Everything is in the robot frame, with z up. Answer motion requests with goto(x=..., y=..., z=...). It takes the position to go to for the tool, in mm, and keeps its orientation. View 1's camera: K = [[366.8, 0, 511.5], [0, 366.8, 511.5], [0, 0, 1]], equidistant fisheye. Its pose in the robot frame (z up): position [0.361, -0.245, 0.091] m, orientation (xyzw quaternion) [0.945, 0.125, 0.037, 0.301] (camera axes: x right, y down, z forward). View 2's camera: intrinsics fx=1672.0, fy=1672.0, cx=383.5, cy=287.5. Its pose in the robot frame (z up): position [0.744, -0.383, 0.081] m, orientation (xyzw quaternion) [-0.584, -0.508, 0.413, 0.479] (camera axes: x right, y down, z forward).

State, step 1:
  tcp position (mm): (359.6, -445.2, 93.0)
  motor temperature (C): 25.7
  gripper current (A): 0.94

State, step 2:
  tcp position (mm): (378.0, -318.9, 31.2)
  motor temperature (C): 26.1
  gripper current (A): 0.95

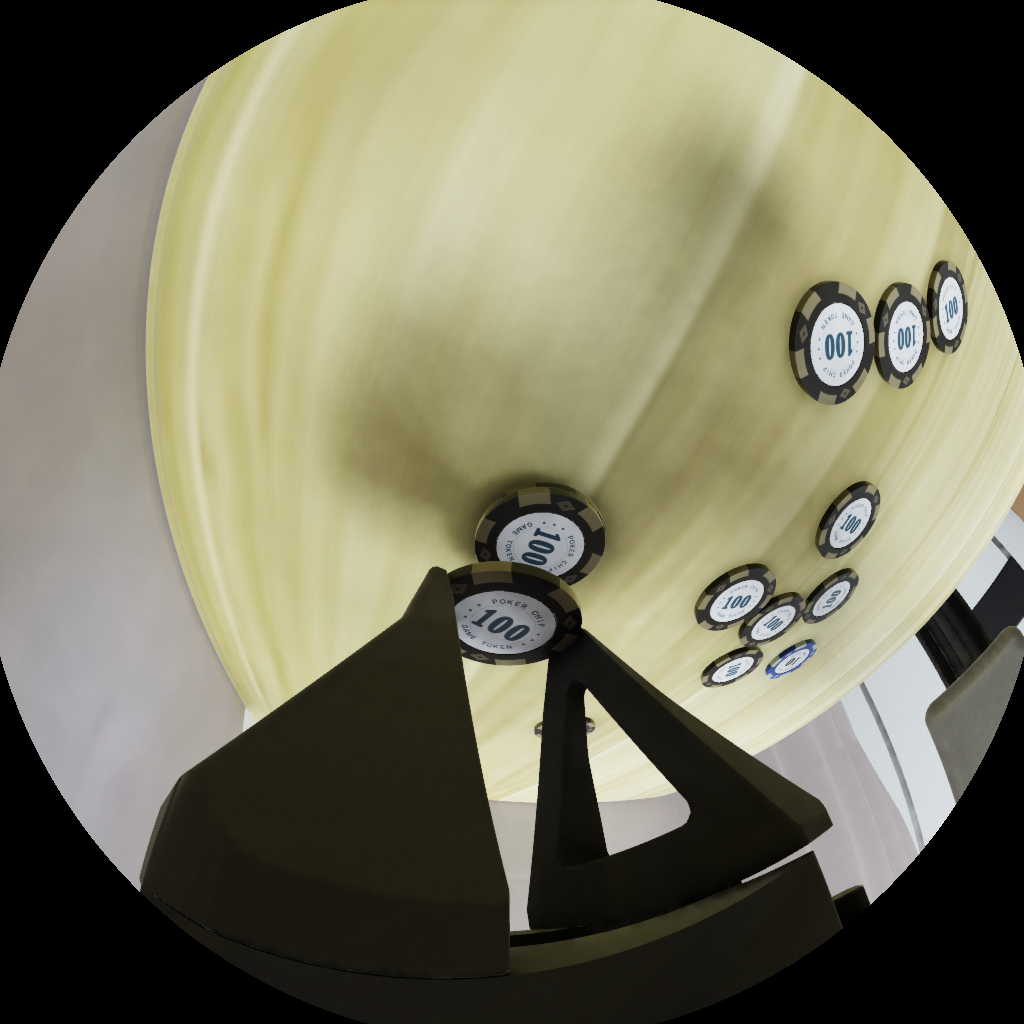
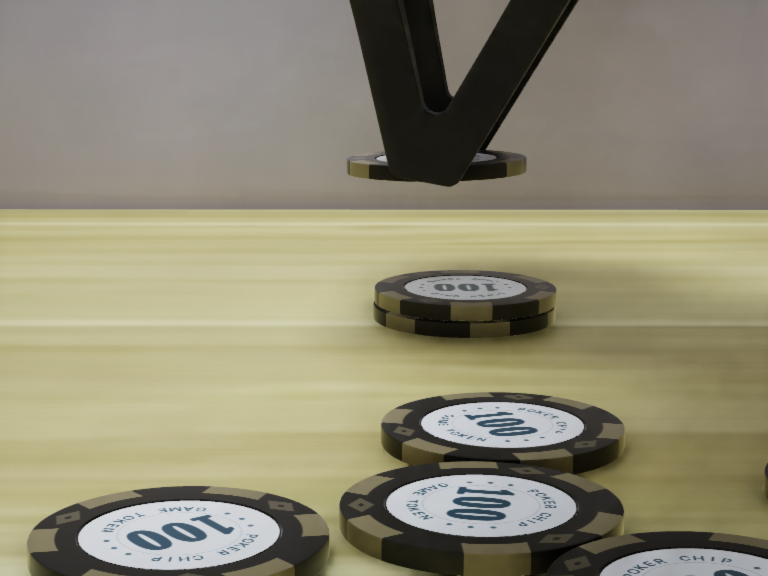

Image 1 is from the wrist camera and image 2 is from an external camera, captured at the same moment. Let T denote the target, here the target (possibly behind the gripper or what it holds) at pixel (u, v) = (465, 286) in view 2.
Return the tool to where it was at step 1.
goto(x=359.6, y=-445.2, z=93.0)

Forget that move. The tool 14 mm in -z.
goto(x=378.0, y=-318.9, z=17.2)

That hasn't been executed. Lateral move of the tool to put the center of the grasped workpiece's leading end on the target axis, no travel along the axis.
goto(x=387.9, y=-313.9, z=31.2)
